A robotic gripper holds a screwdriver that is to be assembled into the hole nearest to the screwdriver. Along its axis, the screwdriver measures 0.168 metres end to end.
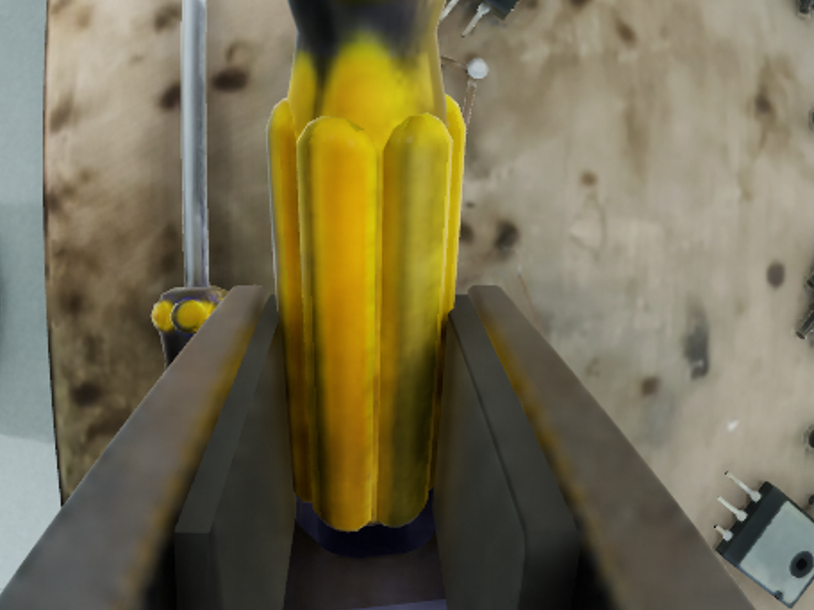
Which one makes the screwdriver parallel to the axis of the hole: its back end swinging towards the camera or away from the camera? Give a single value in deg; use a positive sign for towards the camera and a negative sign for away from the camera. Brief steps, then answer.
Leading end at (364, 493)
50 mm back along its center line: (366, 92)
If it were straight, that would be at (358, 84)
The difference has a component of 6.8 px towards the camera
At about 1.66 px/mm, that's 6.8 / 1.66 = 4.1 mm
Its back end leans asin(4.1 / 50) = 5° that way, so its leading end points away from the camera
Final answer: -5

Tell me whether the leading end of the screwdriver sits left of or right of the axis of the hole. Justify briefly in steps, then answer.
Leading end at (364, 493), hole at (369, 507)
Gap along the axis ≈ 3.7 mm
Pushed straight in, it lands at (364, 515)
Its miss has a component of 5.4 px left
Scale that way ≈ 7.7 px/mm
Offset = 5.4 / 7.7 = 0.7 mm
Final answer: Left

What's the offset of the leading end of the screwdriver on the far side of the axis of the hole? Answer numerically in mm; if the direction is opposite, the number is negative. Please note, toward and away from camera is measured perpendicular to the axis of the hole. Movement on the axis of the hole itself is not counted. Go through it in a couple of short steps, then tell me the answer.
Leading end at (364, 493), hole at (369, 507)
Gap along the axis ≈ 3.7 mm
Pushed straight in, it lands at (364, 515)
Its miss has a component of 8.1 px towards the camera
Scale that way ≈ 4.92 px/mm
Offset = 8.1 / 4.92 = 1.6 mm
Final answer: -1.6

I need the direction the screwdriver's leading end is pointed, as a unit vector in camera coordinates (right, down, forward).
[0.01, 0.76, 0.65]
